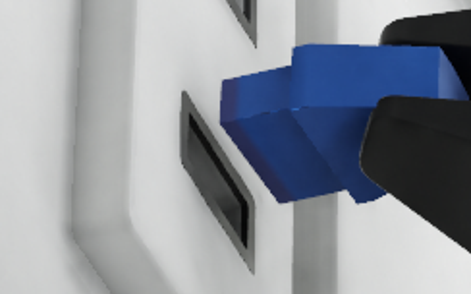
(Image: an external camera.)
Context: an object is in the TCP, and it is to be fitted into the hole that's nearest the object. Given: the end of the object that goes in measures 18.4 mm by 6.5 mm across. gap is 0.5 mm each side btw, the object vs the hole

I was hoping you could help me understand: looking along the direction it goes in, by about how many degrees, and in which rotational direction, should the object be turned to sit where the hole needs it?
4° clockwise
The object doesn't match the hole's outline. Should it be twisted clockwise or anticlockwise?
clockwise
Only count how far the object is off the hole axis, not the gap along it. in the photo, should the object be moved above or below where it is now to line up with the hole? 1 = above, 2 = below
2
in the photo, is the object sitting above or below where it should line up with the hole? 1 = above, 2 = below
1
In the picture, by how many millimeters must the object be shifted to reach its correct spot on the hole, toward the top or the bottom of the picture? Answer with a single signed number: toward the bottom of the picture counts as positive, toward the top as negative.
+3.6 mm
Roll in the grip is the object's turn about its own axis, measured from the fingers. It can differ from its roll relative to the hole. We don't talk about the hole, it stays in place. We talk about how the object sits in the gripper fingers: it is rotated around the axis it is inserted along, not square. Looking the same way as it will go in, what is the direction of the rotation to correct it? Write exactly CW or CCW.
CW
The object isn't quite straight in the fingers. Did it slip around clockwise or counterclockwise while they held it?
It slipped around counterclockwise, 9 degrees.
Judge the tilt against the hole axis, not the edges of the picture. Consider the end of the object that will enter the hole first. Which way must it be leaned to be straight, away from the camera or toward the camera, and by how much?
Toward the camera, 3°
